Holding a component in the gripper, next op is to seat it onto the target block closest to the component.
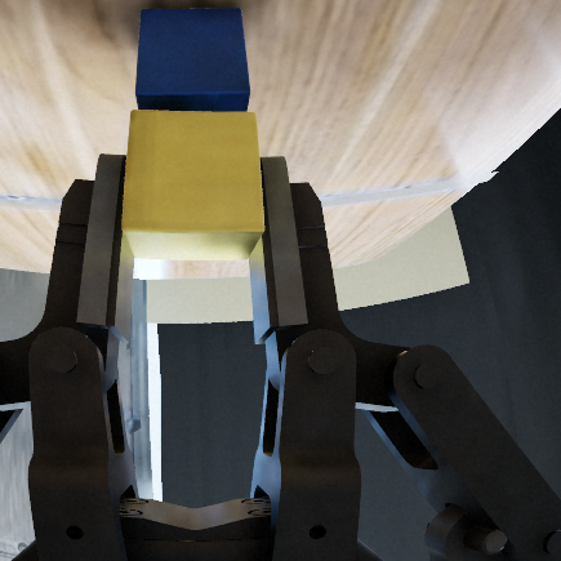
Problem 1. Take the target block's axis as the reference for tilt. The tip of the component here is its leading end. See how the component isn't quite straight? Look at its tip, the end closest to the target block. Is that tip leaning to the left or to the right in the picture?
Right

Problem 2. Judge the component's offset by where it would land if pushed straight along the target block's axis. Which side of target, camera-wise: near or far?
Near.
